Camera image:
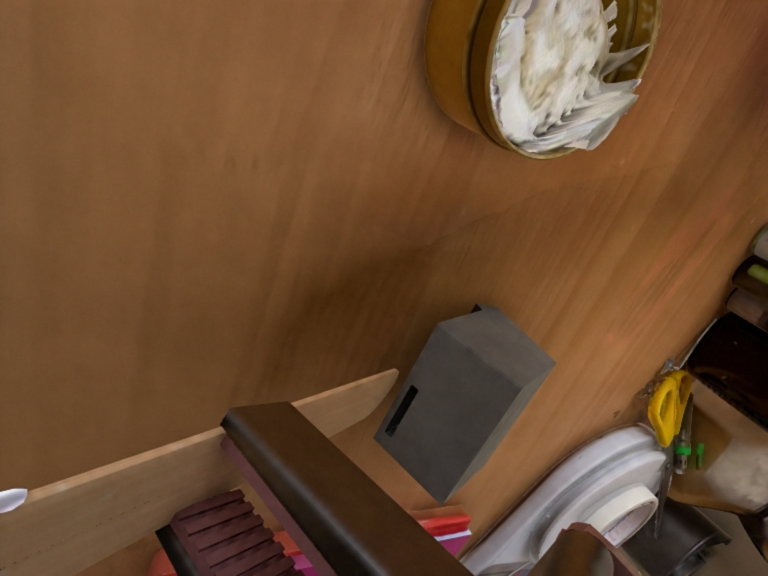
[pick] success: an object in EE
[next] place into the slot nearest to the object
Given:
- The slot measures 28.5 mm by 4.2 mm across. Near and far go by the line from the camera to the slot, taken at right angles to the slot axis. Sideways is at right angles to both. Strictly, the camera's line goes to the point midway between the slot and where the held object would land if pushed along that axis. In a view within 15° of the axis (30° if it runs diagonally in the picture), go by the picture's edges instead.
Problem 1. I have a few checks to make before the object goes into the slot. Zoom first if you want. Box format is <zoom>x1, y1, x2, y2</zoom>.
<zoom>190, 280, 480, 570</zoom>
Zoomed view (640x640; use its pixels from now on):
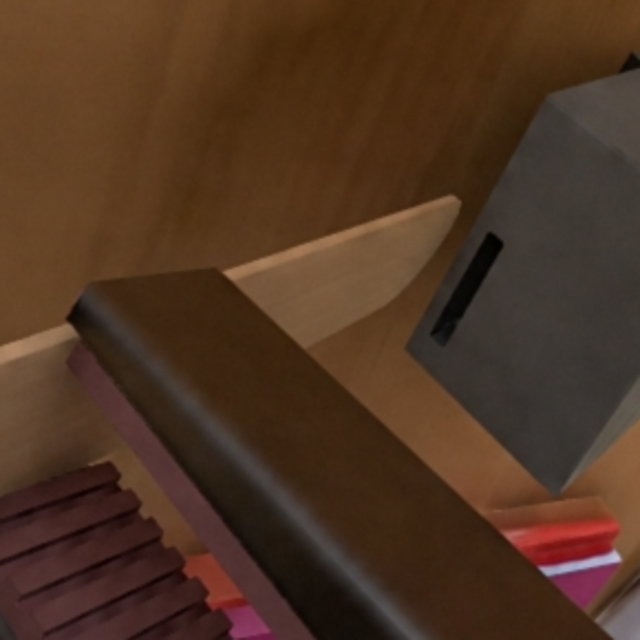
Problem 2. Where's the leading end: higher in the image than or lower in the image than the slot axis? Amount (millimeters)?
Higher, 10.9 mm
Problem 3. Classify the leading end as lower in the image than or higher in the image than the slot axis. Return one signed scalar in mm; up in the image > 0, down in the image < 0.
+10.9
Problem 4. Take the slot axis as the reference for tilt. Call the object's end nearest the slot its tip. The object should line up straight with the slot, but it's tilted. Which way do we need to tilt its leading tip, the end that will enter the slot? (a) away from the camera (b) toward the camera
b
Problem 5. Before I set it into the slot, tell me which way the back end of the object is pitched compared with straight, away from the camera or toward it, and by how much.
Toward the camera by 17°
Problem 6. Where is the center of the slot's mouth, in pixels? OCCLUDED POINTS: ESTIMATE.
(466, 290)
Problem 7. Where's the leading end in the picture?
(436, 242)
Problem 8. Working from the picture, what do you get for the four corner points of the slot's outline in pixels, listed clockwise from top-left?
(489, 229), (505, 243), (443, 349), (428, 335)
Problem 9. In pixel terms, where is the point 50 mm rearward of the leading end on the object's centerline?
(328, 290)
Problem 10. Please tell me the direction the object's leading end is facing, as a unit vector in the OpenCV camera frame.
[0.34, 0.05, 0.94]
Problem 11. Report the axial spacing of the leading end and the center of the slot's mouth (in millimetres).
1.9 mm
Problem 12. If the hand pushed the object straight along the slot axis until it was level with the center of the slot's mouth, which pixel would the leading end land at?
(442, 240)
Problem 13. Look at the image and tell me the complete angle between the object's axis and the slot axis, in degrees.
17°
